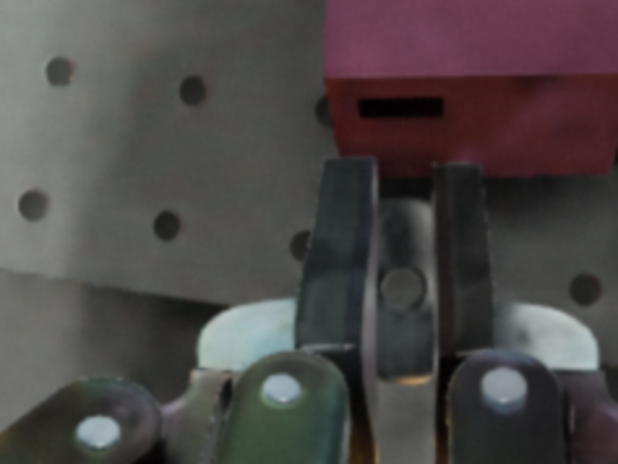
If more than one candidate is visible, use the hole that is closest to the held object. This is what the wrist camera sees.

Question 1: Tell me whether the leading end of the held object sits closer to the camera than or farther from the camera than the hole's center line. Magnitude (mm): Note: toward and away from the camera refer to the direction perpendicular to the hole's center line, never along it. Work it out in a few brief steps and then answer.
Leading end at [401, 201], hole at [401, 107]
Gap along the axis ≈ 18.5 mm
Pushed straight in, it lands at [401, 87]
Its miss has a component of 20.2 px closer to the camera
Scale that way ≈ 3.12 px/mm
Offset = 20.2 / 3.12 = 6.5 mm
Answer: Closer, 6.5 mm

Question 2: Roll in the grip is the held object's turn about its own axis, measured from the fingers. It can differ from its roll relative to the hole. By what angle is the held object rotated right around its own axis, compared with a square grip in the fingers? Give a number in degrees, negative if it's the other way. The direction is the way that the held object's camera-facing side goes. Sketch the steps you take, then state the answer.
Across its leading end, its midline runs from [366, 201] to [436, 200]
Square in the fingers, that would run from [366, 201] to [436, 200]
So it's rolled about 0°
Answer: 0

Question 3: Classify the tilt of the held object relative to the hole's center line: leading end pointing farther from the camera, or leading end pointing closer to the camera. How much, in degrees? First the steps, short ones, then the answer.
If it were straight, the held object would be seen about 66° from end-on
It's seen about 75° from end-on
Its tail end leans 75 - 66 = 9° farther from the camera, so its leading end points closer to the camera
Answer: Closer, 9°

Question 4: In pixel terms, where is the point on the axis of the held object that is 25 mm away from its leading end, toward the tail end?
[403, 378]

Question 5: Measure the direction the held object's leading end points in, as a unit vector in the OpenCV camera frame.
[0.00, -0.94, 0.33]

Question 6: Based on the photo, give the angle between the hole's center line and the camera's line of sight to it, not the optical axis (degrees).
62°

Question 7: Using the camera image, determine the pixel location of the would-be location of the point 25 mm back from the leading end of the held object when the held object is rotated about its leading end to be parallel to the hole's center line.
[401, 373]
